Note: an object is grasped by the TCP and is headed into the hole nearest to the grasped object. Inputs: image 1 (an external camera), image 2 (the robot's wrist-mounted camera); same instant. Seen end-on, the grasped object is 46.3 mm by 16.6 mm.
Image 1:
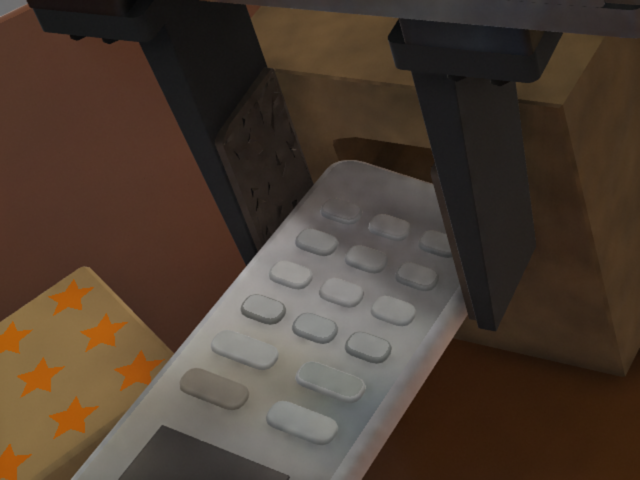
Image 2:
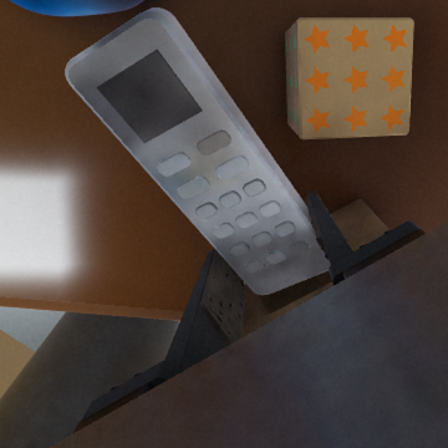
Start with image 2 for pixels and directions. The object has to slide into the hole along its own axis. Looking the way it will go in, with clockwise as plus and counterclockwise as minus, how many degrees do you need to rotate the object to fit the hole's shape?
-14.7°

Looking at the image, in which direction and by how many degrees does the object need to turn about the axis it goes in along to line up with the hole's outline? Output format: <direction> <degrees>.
counterclockwise 14.7

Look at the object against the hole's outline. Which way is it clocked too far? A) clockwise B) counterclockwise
A

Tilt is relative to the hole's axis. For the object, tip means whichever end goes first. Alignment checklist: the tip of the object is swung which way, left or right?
right

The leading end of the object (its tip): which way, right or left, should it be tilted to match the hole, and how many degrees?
Left, 7.2°

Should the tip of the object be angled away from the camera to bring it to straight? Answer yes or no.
no

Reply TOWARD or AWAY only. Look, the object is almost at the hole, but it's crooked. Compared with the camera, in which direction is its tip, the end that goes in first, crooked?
AWAY

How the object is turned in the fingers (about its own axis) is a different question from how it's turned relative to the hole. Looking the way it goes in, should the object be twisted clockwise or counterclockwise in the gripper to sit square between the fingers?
It should be twisted counterclockwise in the gripper.

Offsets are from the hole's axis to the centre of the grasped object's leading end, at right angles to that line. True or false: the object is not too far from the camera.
False

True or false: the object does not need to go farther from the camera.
True

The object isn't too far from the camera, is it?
Yes, it is.
